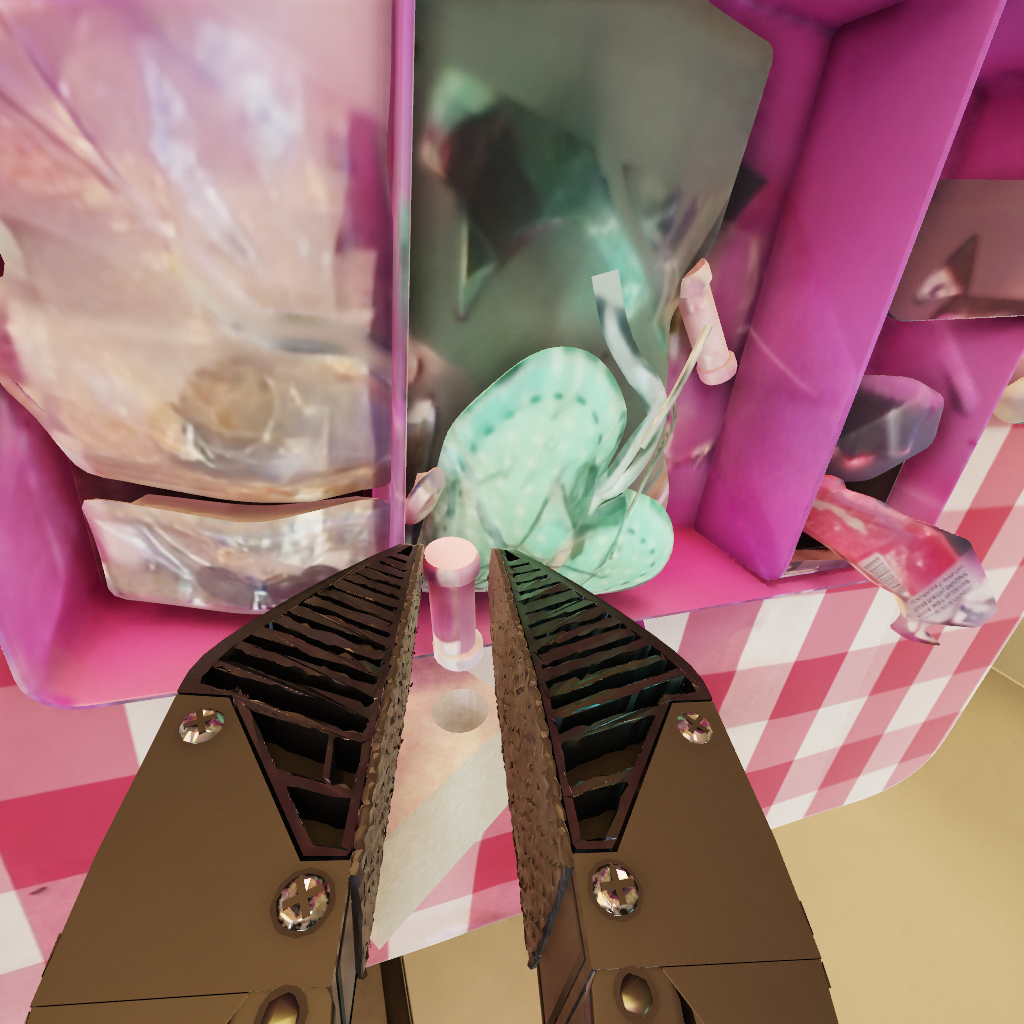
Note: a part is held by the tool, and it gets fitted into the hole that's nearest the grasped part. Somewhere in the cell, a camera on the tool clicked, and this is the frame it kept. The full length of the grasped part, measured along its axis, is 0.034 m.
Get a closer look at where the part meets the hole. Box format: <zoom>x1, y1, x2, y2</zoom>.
<zoom>310, 500, 600, 790</zoom>
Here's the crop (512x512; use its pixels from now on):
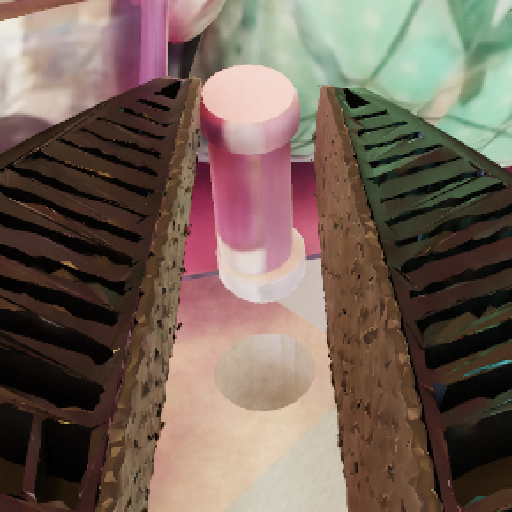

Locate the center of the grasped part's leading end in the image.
(262, 271)

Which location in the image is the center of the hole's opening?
(265, 370)

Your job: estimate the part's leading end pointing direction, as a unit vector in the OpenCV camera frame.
[-0.05, 0.82, 0.57]

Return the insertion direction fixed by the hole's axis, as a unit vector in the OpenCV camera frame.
[-0.02, 0.89, 0.46]

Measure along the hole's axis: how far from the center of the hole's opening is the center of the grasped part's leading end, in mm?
19.5 mm

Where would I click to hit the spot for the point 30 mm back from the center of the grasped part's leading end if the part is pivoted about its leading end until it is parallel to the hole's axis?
(256, 94)

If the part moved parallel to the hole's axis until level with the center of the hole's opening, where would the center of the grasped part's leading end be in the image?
(265, 368)

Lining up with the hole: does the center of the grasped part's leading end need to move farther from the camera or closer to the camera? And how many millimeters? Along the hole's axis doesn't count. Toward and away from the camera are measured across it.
Closer, 0.4 mm

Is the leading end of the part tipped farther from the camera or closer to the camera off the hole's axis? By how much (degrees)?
Farther, 8°

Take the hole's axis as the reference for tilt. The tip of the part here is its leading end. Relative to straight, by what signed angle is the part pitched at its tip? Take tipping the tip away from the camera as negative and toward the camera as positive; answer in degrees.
-8°
